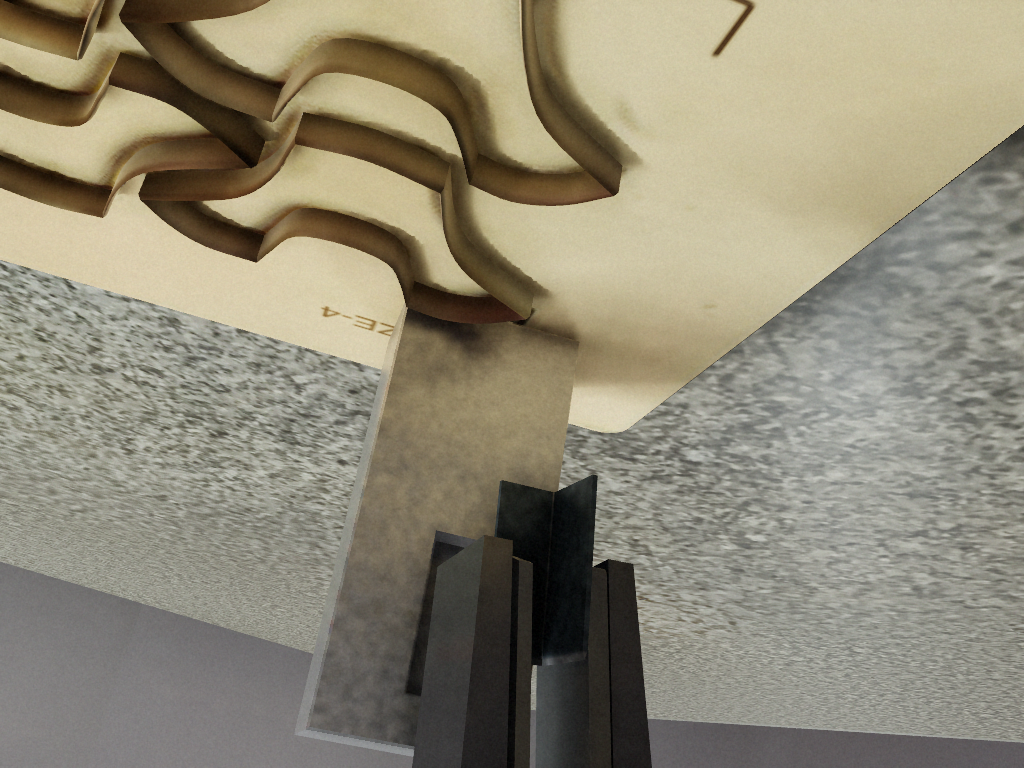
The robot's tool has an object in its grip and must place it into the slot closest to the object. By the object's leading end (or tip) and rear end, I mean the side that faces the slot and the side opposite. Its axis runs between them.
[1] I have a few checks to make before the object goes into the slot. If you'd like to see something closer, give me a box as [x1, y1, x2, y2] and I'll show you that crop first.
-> [320, 378, 710, 768]
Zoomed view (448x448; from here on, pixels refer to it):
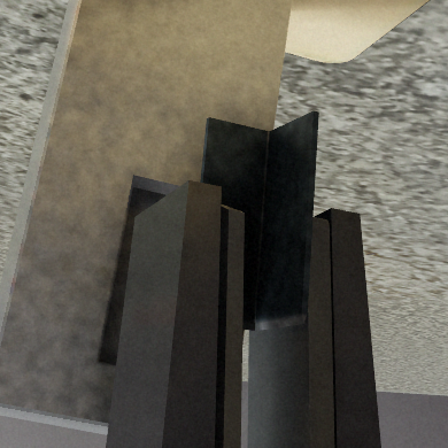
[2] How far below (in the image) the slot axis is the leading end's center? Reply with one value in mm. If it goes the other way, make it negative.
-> -1.2
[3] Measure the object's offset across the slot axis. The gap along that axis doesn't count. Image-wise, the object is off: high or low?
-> High
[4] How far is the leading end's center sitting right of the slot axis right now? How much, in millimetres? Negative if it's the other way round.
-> +1.1
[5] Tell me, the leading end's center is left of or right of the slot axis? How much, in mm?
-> right, 1.1 mm
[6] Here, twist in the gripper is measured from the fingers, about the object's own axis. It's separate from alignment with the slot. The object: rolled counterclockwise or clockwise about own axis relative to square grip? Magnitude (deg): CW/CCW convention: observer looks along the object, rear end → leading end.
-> clockwise, 1°
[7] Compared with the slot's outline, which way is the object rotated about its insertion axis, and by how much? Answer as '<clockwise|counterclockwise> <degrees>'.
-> counterclockwise 4
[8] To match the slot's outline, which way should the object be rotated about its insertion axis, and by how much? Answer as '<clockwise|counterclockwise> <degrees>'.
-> clockwise 4
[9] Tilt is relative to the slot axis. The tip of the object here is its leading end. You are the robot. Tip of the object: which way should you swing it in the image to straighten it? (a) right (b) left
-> a
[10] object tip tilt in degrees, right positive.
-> -9
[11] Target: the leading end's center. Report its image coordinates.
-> [231, 222]
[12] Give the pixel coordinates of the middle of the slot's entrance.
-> [156, 273]
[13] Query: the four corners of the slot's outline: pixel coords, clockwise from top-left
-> [133, 174], [211, 193], [180, 378], [96, 361]
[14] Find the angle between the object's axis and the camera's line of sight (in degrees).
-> 28°
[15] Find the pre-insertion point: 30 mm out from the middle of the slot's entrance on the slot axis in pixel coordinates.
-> [211, 239]
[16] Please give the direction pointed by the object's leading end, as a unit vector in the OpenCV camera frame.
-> [-0.44, 0.32, 0.84]
